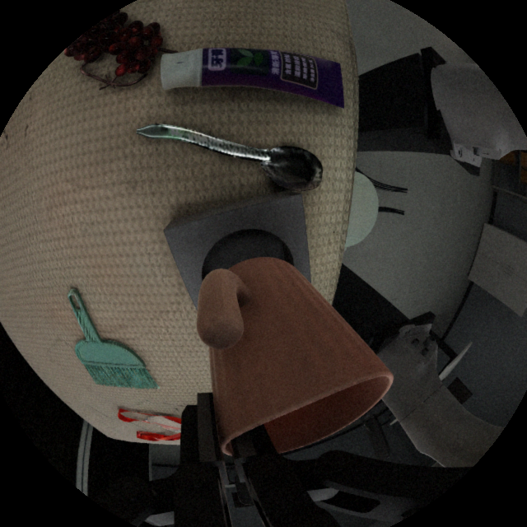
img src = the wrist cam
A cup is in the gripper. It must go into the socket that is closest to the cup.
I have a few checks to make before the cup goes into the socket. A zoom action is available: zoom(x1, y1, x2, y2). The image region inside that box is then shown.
zoom(100, 150, 410, 460)
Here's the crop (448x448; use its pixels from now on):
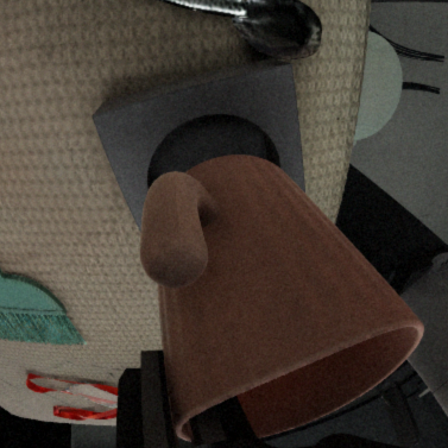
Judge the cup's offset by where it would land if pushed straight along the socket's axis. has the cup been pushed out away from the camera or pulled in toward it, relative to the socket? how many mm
pushed out away from the camera, 11 mm
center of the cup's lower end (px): (229, 220)
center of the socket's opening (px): (216, 180)
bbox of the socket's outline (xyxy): [147, 114, 280, 234]
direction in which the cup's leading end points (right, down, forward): [-0.26, -0.42, 0.87]
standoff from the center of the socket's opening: 24 mm
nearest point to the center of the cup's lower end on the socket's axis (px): (225, 203)
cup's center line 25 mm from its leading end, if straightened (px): (241, 252)
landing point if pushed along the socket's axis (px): (220, 196)
